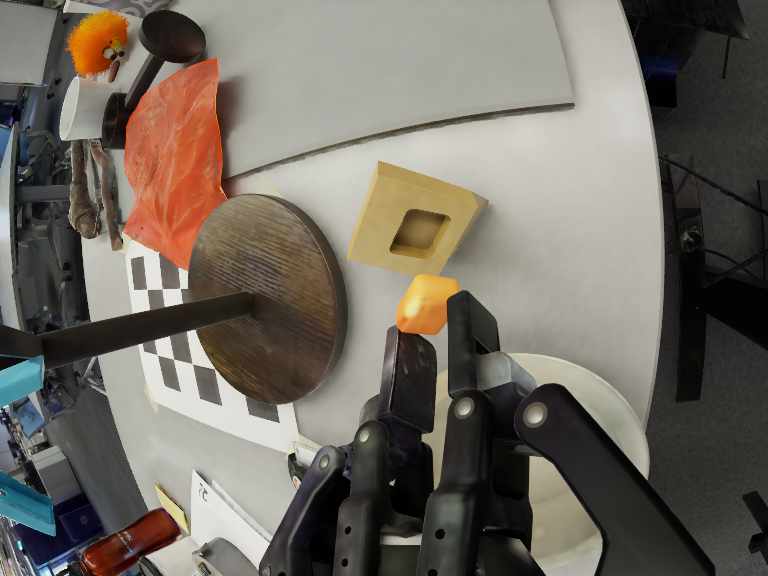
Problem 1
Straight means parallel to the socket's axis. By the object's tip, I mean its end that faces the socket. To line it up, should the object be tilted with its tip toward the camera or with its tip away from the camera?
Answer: Tilt it 5° with its tip away from the camera.
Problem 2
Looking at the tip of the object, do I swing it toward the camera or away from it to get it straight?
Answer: Away
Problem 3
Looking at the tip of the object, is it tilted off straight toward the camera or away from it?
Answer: Toward
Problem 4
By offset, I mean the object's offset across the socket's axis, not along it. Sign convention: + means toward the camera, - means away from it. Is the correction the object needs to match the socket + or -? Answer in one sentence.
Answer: The correction is +.
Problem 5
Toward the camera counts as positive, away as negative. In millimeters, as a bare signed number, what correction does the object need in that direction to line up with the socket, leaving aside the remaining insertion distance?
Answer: 2
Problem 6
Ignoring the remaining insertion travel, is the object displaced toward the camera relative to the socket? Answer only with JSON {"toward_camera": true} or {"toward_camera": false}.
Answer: {"toward_camera": false}
